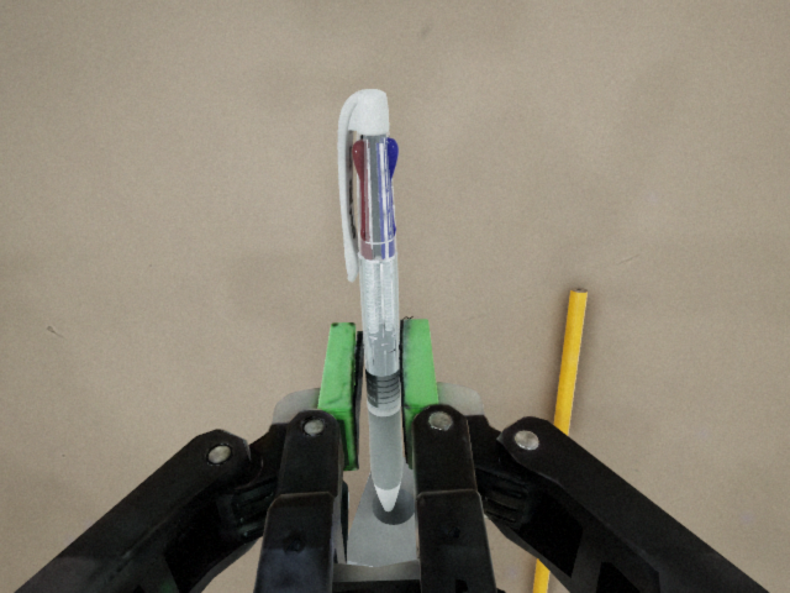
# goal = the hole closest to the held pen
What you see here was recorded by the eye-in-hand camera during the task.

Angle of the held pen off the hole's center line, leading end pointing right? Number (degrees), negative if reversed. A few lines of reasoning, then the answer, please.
Leading end at (388, 508)
50 mm back along its center line: (384, 405)
If it were straight, that would be at (386, 405)
The difference has a component of 2.5 px left
At about 3.19 px/mm, that's 2.5 / 3.19 = 0.8 mm
Its tail end leans asin(0.8 / 50) = 1° that way, so its leading end points right
Answer: 1
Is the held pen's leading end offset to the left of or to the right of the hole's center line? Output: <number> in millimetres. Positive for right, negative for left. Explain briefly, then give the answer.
Leading end at (388, 508), hole at (393, 505)
Gap along the axis ≈ 1.0 mm
Pushed straight in, it lands at (388, 509)
Its miss has a component of 5.3 px left
Scale that way ≈ 2.73 px/mm
Offset = 5.3 / 2.73 = 1.9 mm
Answer: -1.9
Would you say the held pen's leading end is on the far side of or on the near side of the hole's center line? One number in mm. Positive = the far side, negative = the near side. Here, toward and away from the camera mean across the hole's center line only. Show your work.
Leading end at (388, 508), hole at (393, 505)
Gap along the axis ≈ 1.0 mm
Pushed straight in, it lands at (388, 509)
Its miss has a component of 4.1 px to the near side
Scale that way ≈ 2.37 px/mm
Offset = 4.1 / 2.37 = 1.7 mm
Answer: -1.7
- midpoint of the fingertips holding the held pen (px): (382, 351)
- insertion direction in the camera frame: [0.00, 0.85, 0.52]
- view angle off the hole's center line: 37°
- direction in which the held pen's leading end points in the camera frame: [0.02, 0.85, 0.52]
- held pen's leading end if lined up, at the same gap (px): (393, 503)
